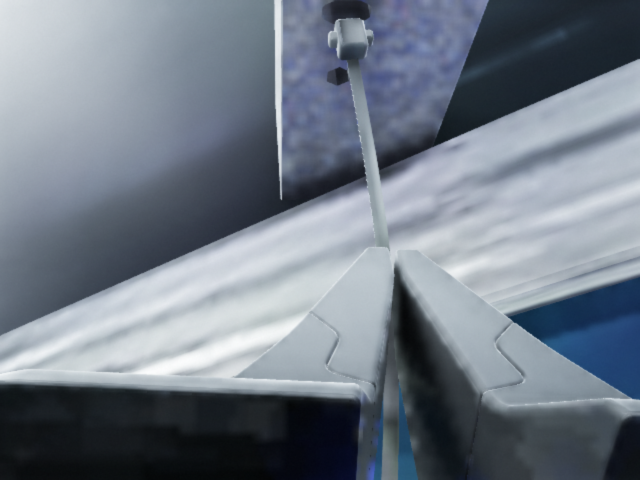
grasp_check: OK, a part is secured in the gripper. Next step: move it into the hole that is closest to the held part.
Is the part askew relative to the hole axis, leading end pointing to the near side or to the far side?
near side
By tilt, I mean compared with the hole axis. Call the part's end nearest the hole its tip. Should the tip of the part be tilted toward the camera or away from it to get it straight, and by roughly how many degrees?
Away from the camera, 3°
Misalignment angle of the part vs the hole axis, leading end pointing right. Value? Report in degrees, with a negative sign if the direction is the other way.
1
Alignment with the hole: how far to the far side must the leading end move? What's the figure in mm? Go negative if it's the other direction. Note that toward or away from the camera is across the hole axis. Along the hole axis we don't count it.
1.5
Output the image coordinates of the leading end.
[348, 24]
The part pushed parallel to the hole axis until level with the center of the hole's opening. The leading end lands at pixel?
[345, 8]
